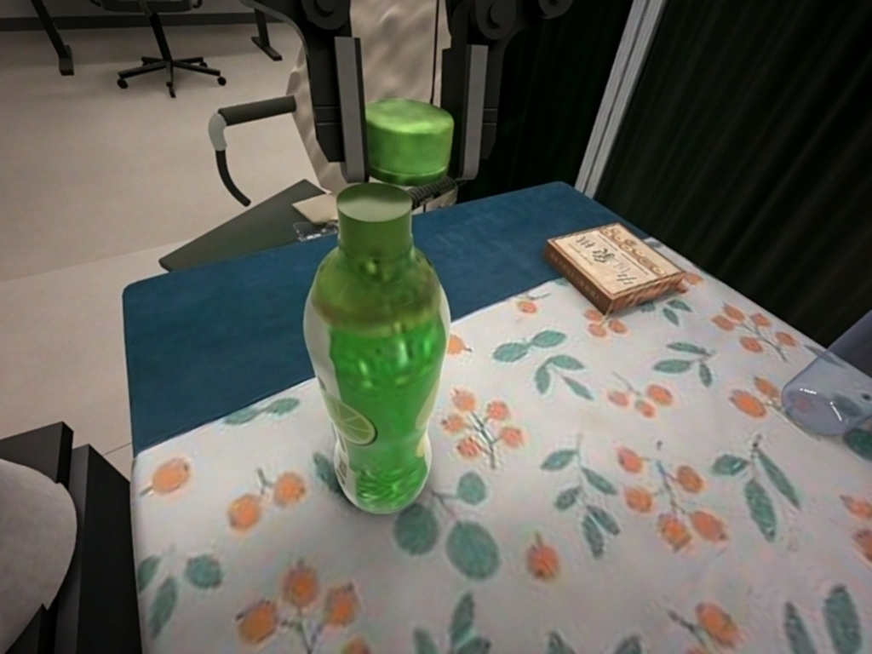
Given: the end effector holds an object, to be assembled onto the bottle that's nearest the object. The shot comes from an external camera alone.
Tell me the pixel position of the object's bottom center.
(404, 165)
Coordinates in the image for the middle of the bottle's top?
(374, 200)
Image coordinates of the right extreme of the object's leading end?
(448, 168)
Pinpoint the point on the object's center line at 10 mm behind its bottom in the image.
(406, 135)
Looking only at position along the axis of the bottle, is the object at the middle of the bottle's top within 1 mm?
No
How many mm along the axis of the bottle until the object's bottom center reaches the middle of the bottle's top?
7.5 mm
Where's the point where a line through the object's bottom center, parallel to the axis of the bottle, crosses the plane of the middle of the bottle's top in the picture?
(404, 186)
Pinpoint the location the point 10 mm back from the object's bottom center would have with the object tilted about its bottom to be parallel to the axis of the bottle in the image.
(405, 135)
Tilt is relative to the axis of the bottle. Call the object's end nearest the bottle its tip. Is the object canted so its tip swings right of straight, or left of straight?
Left
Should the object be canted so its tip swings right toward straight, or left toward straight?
Right
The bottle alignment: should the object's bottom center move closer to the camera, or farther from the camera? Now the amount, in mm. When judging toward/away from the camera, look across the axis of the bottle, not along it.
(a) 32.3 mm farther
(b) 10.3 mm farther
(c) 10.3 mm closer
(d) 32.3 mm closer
c
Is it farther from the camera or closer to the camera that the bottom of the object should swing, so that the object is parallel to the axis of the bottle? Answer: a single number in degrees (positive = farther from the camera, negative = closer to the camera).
1
